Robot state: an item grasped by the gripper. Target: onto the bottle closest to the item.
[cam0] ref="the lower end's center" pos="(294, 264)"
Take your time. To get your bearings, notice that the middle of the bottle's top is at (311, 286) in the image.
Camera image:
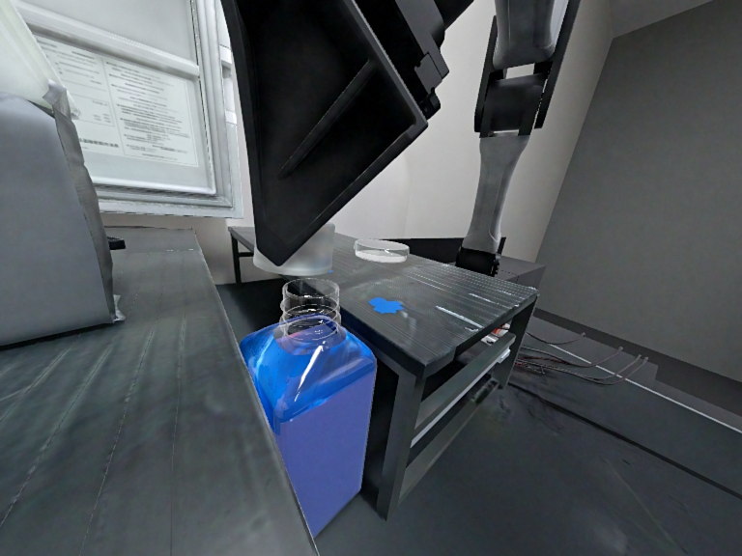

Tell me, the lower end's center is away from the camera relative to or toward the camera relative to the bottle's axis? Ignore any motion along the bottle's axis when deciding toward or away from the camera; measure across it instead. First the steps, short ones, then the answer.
Lower end at (294, 264), bottle at (311, 286)
Gap along the axis ≈ 15.2 mm
Pushed straight on, it lands at (294, 290)
Its miss has a component of 3.2 px toward the camera
Scale that way ≈ 0.62 px/mm
Offset = 3.2 / 0.62 = 5.2 mm
=> toward
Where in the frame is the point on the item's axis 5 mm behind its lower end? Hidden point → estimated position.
(295, 255)
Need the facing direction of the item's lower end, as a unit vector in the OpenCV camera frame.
[-0.18, 0.94, 0.28]
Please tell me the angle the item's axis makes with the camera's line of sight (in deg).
75
